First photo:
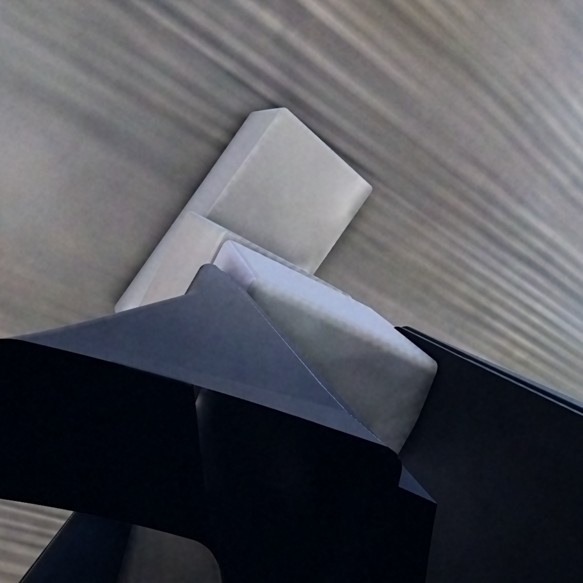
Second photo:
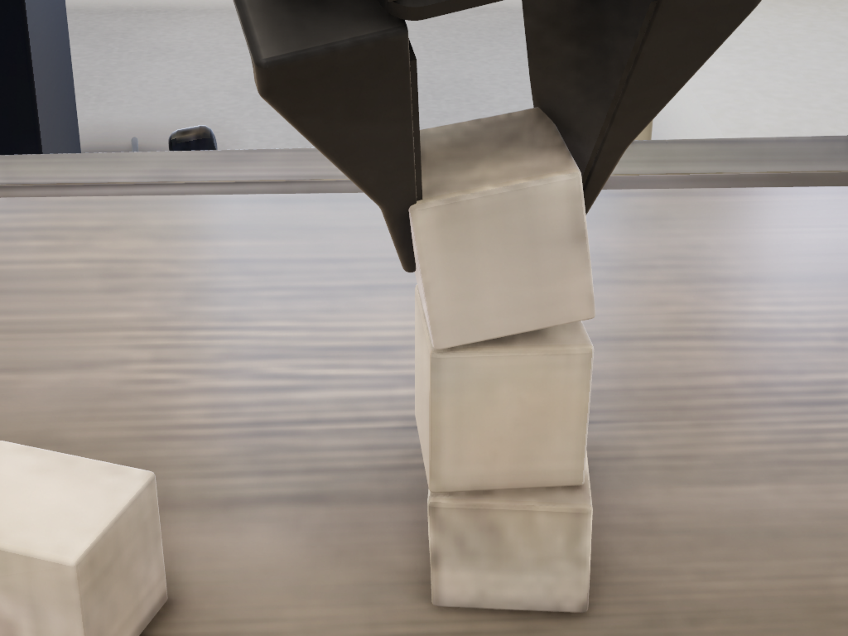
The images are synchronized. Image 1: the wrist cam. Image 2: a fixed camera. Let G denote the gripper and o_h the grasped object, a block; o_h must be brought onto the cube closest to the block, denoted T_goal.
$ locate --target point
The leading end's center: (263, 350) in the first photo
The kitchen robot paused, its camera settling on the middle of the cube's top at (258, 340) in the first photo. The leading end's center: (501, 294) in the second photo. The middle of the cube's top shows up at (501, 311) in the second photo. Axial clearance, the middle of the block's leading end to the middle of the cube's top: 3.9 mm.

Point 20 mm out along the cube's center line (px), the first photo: (302, 385)
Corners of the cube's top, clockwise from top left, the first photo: (226, 229), (359, 299), (285, 436), (144, 385)
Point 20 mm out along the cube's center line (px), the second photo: (505, 211)
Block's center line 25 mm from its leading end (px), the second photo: (485, 171)
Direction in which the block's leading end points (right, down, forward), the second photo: [0.14, 0.84, 0.52]
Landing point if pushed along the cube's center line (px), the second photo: (501, 313)
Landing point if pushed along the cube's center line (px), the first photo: (256, 342)
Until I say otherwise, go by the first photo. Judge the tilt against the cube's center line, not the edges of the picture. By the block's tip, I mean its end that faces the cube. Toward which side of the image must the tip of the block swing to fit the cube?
Left
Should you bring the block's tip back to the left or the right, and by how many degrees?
The left, 10°
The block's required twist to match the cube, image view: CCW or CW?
CW
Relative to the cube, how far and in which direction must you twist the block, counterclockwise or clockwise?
Twist it 2° clockwise.
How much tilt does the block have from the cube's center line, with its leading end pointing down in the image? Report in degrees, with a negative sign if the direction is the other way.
2
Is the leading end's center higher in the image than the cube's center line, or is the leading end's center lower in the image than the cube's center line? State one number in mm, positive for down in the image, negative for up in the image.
0.4
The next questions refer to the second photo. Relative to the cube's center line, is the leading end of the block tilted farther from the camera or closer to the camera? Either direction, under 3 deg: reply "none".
Farther
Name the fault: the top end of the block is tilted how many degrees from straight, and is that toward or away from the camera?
5 degrees toward the camera
